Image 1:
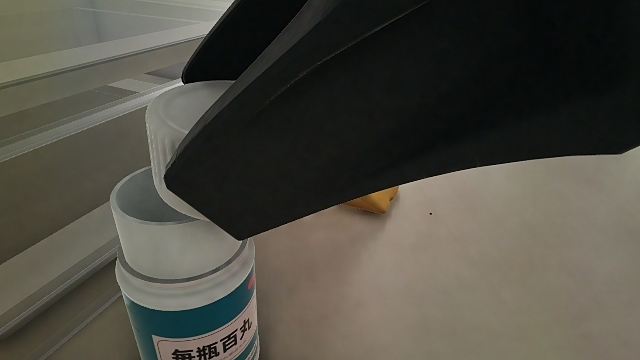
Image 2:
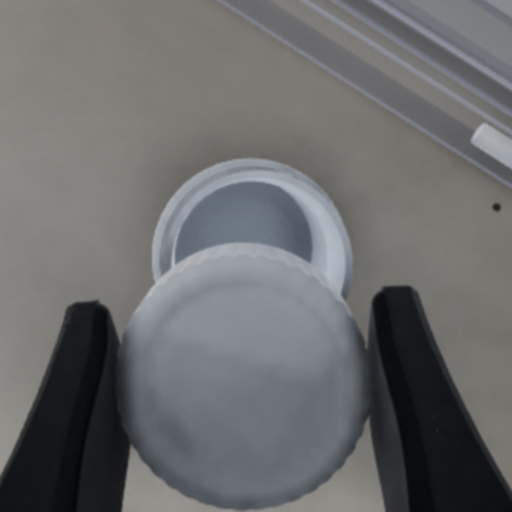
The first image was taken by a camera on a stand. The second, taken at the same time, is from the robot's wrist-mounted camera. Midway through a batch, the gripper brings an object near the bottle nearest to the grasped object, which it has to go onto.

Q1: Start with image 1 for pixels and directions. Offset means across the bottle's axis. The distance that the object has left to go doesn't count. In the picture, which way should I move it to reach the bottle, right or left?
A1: left
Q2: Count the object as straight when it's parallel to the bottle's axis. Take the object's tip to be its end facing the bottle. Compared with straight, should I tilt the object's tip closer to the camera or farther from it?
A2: Closer to the camera.
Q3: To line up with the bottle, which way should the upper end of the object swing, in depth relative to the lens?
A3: Away from the lens
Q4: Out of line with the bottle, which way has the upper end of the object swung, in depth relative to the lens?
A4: Toward the lens
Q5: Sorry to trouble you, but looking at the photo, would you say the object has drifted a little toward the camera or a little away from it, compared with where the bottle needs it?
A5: toward
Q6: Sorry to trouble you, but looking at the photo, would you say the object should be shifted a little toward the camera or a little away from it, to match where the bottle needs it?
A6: away
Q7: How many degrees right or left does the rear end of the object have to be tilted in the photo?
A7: 3° left.
